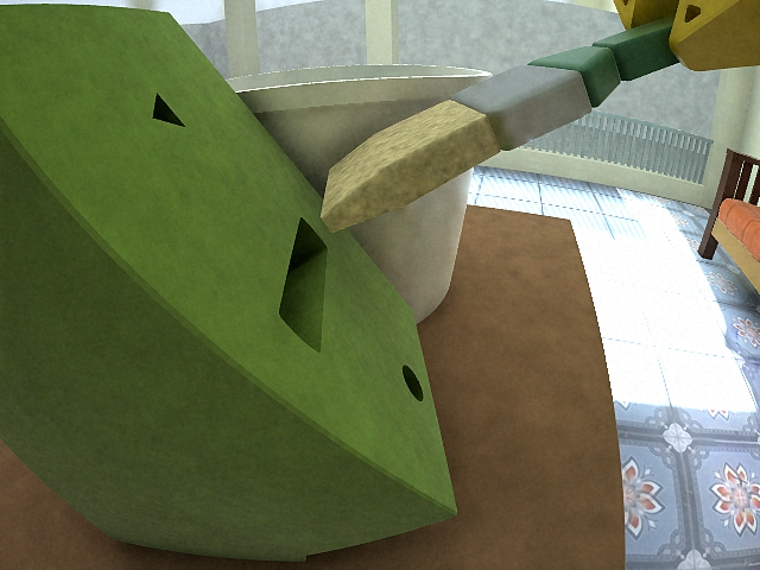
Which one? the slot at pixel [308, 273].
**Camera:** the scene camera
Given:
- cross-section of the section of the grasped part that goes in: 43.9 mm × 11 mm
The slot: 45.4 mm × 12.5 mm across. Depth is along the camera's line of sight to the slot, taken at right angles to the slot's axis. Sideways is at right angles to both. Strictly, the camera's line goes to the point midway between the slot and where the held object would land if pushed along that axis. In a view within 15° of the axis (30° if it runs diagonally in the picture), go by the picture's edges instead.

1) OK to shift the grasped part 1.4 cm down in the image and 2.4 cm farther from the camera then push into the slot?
No. That move goes the wrong way. Swing the grasped part's rear end 4.6° up in the image, pivoting on its leading end. Move the grasped part 1.4 cm down in the image and 2.4 cm closer to the camera. Then slide it straight in.
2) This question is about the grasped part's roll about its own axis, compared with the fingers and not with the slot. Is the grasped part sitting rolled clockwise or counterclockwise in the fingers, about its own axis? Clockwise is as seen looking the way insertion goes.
clockwise
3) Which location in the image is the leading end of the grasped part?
[329, 195]
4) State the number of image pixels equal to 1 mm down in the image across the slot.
4.2
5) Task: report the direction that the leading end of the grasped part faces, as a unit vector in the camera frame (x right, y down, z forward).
[-0.88, 0.44, 0.21]
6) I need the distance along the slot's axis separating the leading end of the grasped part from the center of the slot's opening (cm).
0.9
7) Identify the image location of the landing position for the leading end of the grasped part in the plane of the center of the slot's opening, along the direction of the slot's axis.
[305, 212]
